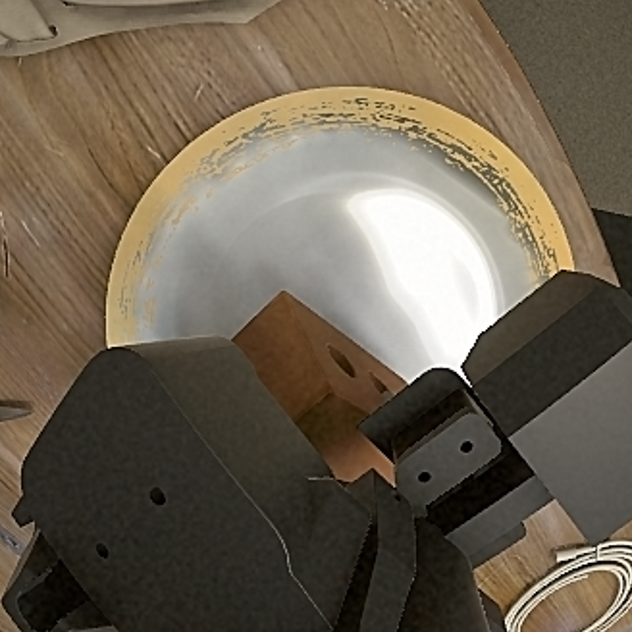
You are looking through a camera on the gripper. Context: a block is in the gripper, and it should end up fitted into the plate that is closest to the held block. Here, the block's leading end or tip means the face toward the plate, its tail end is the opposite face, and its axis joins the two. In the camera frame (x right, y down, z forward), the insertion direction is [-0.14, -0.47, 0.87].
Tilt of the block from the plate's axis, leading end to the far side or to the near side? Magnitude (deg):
27 deg to the near side

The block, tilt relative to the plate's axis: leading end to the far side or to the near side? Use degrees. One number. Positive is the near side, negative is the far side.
27

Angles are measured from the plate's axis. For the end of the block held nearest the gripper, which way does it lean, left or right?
right

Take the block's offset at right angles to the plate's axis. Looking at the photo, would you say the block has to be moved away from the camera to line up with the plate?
Yes

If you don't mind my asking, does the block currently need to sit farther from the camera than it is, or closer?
farther
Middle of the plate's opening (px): (352, 348)
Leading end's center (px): (327, 365)
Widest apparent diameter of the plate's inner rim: 464 px
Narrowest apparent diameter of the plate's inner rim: 435 px
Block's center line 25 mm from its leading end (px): (347, 406)
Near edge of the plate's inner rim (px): (301, 96)
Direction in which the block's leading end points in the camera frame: [-0.40, -0.74, 0.54]
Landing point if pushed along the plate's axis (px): (324, 345)
